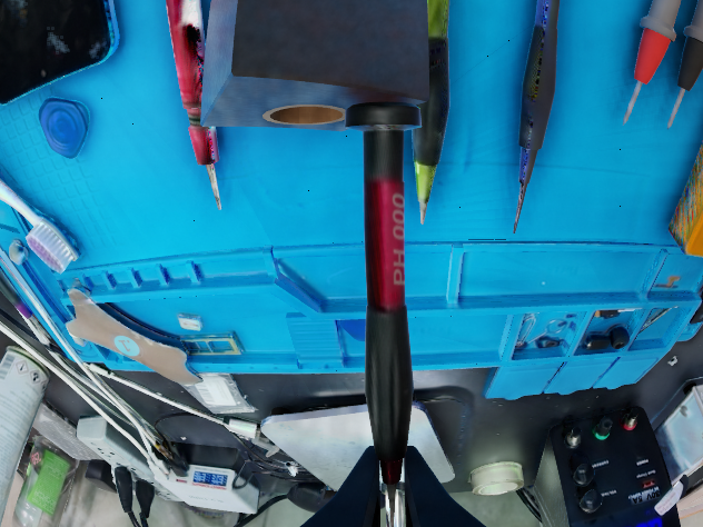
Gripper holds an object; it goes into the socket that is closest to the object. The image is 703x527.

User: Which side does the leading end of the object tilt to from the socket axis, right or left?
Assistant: Left
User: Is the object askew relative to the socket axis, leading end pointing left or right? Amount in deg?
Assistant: 2 degrees left
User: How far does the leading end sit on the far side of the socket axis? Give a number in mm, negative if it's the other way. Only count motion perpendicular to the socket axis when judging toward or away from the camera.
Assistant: -15.2
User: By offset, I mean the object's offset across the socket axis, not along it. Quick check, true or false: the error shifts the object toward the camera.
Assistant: True
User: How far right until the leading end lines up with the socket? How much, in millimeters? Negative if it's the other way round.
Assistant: -15.9
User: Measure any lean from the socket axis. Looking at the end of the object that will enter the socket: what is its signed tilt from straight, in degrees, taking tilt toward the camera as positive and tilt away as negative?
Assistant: 9°
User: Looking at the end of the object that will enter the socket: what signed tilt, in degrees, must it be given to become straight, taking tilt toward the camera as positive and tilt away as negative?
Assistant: -9°
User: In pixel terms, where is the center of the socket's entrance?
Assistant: (306, 115)
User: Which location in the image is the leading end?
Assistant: (382, 105)
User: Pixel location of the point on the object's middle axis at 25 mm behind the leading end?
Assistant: (385, 229)
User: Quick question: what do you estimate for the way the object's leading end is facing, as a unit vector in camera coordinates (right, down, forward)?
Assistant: [-0.02, -0.92, -0.39]
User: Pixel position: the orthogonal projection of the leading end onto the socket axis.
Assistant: (306, 123)
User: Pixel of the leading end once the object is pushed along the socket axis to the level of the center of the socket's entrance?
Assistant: (382, 96)
